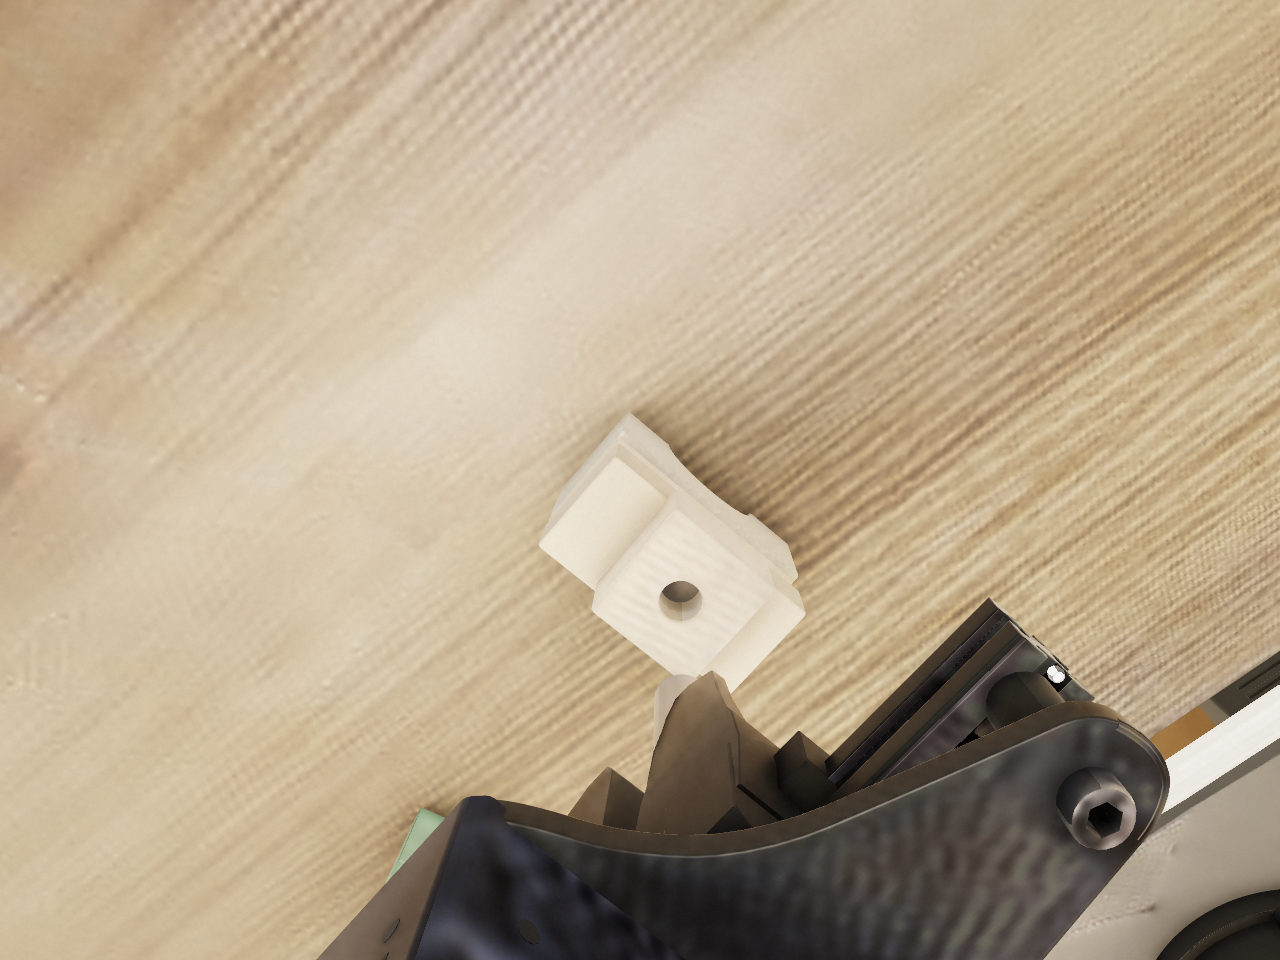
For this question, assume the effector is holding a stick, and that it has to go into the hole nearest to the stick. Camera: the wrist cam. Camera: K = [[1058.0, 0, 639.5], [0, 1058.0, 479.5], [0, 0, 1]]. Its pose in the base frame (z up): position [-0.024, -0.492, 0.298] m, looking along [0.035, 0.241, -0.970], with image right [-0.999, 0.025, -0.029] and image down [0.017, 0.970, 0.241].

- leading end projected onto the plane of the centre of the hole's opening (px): (679, 582)
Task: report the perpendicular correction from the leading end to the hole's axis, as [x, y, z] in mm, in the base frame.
[-0.2, 4.6, 0.0]
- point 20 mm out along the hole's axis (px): (681, 637)
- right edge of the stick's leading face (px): (709, 698)
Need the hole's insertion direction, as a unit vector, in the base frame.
[0.00, 0.00, -1.00]
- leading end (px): (681, 698)
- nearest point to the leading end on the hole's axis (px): (683, 724)
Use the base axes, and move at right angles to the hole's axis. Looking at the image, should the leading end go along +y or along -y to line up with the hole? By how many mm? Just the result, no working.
+y, 4.6 mm
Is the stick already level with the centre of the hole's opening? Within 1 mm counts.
no
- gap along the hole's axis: 57.9 mm
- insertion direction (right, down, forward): [0.03, -0.24, 0.97]
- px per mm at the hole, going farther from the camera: 4.3
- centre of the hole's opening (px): (680, 602)
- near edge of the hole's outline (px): (680, 581)
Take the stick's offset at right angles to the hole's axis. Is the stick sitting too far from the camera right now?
No
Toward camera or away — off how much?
4.6 mm toward the camera.
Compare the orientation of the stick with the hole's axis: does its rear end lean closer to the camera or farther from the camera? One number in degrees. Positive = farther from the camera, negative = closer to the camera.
0
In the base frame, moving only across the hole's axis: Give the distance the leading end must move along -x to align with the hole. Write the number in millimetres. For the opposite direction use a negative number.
+0.2
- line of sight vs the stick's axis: 26 degrees
